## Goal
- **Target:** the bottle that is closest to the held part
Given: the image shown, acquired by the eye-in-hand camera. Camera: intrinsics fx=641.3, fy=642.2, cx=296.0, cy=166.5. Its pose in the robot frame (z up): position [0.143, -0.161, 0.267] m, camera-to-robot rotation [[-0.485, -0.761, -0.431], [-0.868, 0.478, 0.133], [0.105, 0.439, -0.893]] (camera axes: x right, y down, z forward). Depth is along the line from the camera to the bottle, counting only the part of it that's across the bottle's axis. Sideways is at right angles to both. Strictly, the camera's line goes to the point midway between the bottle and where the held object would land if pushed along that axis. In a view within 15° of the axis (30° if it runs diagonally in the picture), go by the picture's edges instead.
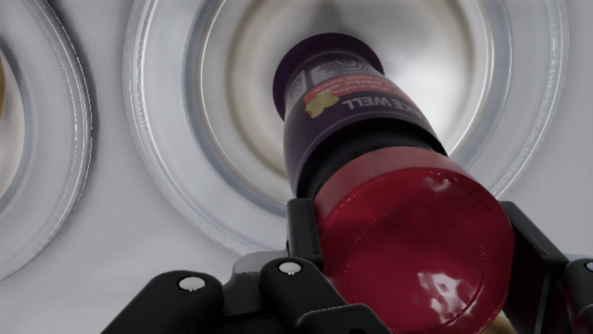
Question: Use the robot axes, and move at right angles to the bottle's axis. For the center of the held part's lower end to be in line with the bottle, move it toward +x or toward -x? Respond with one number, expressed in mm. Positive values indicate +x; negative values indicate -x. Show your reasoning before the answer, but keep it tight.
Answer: Move to the right ≈ -0.4 mm, along [-0.08, -1.00, 0.00]
Move away from the viewer ≈ -0.1 mm, along [-1.00, 0.08, 0.00]
x: -0.4 × -0.08 + -0.1 × -1.0 = 0.1 mm
Answer: 0.1

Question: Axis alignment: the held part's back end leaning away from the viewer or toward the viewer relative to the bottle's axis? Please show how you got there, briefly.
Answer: Leading end at [397, 236]
20 mm back along its center line: [414, 269]
If it were straight, that would be at [418, 282]
The difference has a component of 12.1 px toward the viewer
At about 3.37 px/mm, that's 12.1 / 3.37 = 3.6 mm
Its back end leans asin(3.6 / 20) = 10° that way, so its leading end points away from the viewer
Answer: Toward

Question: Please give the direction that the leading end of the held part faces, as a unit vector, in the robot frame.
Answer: [-0.18, 0.04, -0.98]

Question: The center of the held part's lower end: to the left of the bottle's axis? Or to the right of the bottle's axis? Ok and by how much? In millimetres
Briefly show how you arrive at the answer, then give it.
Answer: Leading end at [397, 236], bottle at [384, 210]
Gap along the axis ≈ 13.9 mm
Pushed straight on, it lands at [385, 210]
Its miss has a component of 1.4 px to the right
Scale that way ≈ 3.54 px/mm
Offset = 1.4 / 3.54 = 0.4 mm
Answer: Right, 0.4 mm

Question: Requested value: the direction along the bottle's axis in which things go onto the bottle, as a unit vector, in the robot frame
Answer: [0.00, 0.00, -1.00]

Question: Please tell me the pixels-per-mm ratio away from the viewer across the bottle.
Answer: 3.0

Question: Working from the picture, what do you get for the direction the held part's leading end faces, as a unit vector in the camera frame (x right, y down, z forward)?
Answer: [-0.05, -0.28, 0.96]
